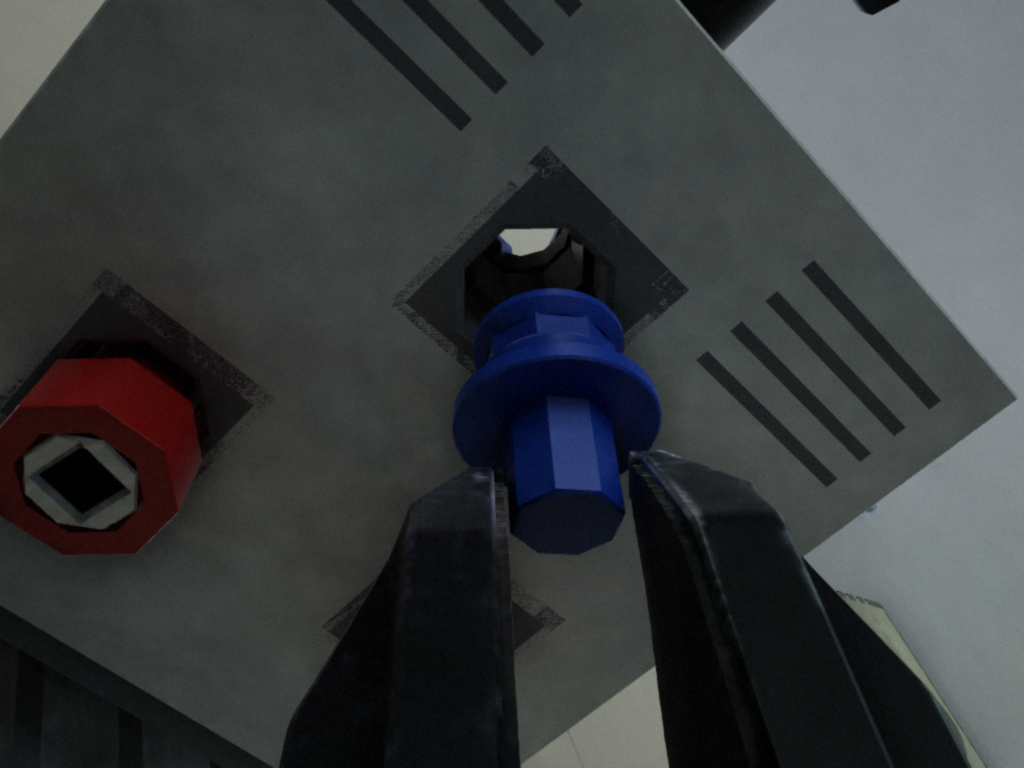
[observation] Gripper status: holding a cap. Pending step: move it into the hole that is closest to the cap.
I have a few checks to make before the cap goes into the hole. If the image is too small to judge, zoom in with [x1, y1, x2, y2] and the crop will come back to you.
[350, 160, 790, 600]
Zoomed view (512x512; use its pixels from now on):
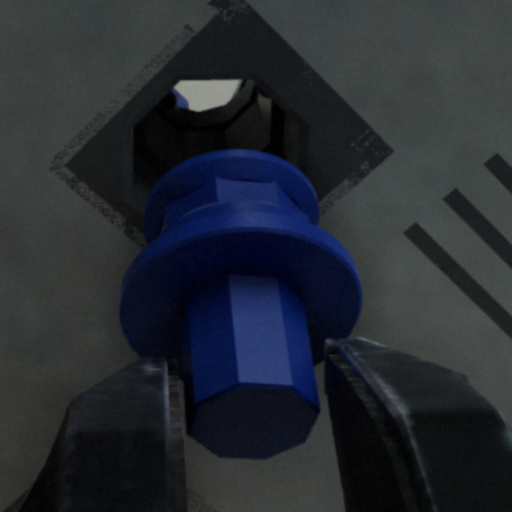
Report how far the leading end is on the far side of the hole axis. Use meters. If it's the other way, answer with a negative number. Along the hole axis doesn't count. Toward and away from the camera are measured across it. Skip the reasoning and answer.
0.0003
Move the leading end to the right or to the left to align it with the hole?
left
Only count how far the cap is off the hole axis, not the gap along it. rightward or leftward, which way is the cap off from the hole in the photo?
rightward
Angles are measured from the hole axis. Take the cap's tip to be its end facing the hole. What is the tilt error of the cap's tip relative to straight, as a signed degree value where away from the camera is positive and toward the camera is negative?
-19°
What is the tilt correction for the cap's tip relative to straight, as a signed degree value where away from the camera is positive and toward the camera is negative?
+19°
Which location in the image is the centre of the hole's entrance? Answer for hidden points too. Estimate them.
[215, 161]
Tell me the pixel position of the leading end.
[228, 202]
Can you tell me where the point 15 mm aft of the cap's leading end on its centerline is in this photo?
[240, 311]
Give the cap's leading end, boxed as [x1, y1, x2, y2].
[146, 139, 311, 259]
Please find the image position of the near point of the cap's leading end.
[217, 140]
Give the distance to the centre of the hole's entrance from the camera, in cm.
12.6 cm
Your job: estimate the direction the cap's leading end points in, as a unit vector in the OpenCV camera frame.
[-0.05, -0.72, 0.69]
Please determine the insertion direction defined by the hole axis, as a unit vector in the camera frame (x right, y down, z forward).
[-0.04, -0.46, 0.89]
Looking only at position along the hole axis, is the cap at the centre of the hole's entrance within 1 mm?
no
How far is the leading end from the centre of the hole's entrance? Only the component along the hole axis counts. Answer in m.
0.0107 m
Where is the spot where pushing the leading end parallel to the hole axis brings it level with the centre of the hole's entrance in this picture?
[221, 162]
